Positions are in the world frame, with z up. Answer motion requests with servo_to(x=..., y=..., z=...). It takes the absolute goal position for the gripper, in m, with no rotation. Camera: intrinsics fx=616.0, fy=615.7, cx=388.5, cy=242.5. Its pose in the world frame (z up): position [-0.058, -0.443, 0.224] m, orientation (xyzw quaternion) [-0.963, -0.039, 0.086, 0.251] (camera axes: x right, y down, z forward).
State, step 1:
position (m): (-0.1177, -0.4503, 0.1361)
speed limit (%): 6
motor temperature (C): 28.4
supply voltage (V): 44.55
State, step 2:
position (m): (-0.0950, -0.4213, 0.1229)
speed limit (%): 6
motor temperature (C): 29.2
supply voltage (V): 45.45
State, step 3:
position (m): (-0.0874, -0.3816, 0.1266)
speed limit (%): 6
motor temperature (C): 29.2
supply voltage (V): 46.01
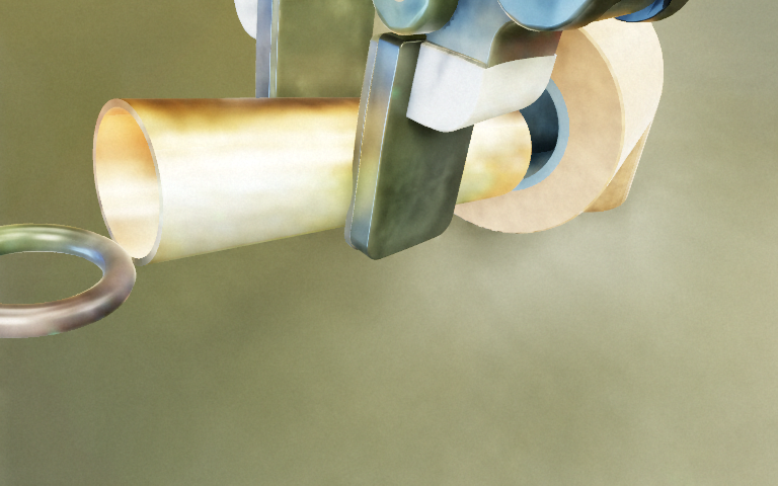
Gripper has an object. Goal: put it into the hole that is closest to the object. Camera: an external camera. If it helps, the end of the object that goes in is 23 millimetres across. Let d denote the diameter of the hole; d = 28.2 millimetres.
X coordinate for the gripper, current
-0.0874 m
